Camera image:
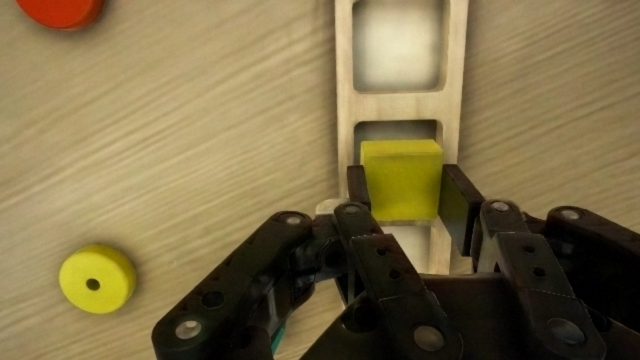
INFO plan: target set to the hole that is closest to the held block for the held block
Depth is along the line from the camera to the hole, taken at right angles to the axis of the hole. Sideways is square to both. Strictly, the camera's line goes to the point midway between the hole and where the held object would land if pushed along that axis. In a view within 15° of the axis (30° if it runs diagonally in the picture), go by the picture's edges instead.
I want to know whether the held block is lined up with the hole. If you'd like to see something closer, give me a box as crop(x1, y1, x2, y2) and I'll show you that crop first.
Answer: crop(330, 70, 520, 260)
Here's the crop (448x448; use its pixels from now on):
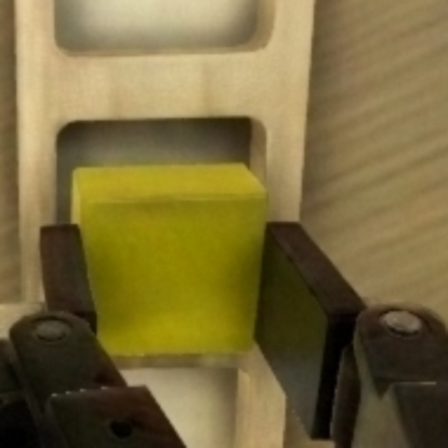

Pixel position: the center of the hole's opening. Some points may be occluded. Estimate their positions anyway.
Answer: (158, 220)

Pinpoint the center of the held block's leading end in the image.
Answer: (154, 241)

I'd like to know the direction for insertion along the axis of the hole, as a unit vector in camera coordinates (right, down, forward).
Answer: [0.03, -0.30, 0.95]

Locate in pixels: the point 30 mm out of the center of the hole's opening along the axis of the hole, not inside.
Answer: (186, 268)

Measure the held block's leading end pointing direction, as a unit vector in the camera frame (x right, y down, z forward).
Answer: [0.00, -0.40, 0.91]

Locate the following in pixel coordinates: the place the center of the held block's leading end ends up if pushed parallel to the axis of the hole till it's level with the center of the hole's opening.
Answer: (151, 235)

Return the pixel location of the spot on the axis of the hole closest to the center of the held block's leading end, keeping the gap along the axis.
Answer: (161, 225)

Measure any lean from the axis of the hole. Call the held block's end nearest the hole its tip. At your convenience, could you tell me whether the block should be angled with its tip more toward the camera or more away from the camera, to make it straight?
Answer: Away

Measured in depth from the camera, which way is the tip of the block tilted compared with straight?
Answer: Toward the camera

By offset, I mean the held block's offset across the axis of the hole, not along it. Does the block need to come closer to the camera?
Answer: Yes.

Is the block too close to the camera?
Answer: No.
